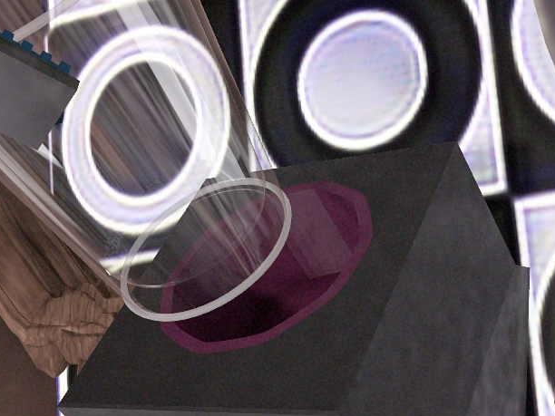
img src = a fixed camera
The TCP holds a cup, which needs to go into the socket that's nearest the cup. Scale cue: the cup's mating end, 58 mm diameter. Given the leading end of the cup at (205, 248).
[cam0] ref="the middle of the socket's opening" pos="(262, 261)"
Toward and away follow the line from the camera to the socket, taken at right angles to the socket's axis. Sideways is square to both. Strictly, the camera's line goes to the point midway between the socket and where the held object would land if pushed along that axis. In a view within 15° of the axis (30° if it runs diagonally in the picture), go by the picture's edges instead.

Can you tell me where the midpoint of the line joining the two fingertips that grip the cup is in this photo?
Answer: (85, 17)
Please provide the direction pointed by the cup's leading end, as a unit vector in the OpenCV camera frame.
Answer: [0.43, 0.70, 0.58]
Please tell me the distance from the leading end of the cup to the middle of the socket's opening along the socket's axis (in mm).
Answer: 13 mm
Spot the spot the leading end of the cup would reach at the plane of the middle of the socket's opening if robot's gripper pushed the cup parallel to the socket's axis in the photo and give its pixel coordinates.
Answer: (229, 282)
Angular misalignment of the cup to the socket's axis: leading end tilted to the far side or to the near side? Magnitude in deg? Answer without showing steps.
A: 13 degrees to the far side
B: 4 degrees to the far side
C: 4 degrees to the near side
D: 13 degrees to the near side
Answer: B
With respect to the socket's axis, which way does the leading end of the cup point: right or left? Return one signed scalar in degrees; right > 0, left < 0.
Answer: 0
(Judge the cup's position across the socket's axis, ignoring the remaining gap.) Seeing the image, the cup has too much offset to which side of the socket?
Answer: The left
